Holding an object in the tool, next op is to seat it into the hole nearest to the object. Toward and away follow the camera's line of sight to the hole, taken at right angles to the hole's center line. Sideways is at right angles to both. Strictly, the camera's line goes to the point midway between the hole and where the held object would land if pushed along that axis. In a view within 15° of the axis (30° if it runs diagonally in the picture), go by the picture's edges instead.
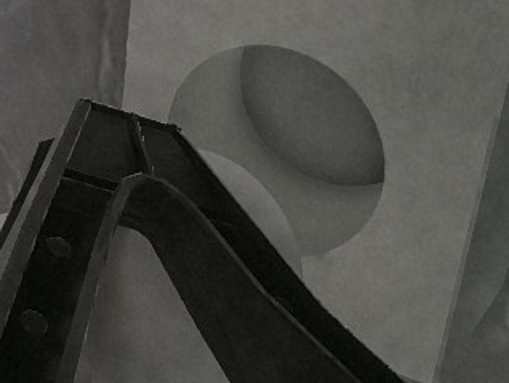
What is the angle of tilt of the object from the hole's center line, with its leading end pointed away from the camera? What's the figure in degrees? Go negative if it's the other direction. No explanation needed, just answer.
-1
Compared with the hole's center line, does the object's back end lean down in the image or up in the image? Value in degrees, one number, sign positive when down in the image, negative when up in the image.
-12
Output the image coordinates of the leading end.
(209, 257)
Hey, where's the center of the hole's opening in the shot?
(270, 154)
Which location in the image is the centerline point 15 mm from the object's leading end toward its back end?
(136, 293)
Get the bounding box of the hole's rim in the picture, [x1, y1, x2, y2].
[166, 45, 384, 257]
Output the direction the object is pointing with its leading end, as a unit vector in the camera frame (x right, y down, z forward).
[0.73, -0.29, 0.62]
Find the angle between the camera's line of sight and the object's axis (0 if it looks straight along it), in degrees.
40
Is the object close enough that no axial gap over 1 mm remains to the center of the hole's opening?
no
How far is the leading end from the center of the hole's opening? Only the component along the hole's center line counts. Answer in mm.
26.1 mm
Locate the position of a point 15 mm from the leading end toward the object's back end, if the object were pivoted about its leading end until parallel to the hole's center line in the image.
(155, 312)
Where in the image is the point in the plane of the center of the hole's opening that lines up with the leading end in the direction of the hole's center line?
(290, 175)
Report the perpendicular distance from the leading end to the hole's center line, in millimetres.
4.1
